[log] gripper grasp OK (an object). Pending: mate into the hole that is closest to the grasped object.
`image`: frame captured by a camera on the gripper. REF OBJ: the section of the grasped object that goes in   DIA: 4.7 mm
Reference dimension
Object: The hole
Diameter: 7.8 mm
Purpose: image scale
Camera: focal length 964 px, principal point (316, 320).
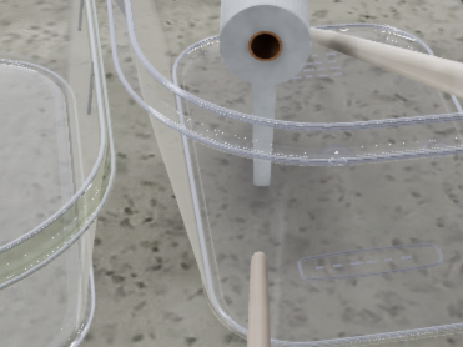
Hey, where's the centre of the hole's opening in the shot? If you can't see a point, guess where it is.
(265, 46)

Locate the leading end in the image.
(259, 254)

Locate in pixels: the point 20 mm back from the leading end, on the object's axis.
(259, 323)

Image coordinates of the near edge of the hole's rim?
(265, 33)

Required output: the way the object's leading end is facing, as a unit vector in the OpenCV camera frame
[-0.04, -0.72, 0.69]

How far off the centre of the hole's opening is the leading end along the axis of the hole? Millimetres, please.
84.8 mm

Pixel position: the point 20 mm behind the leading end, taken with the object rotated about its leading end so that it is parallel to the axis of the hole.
(259, 324)

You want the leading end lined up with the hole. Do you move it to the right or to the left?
Right

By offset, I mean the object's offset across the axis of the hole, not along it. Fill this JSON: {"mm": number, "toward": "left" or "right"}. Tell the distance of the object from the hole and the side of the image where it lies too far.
{"mm": 1.6, "toward": "left"}

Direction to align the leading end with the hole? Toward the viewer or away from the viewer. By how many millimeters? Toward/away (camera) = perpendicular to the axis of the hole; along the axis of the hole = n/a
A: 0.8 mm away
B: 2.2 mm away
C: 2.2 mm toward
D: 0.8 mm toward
B

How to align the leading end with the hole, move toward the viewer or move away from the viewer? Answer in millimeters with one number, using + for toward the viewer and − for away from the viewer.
-2.2

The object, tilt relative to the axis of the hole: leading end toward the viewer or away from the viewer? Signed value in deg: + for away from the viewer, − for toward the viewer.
+1
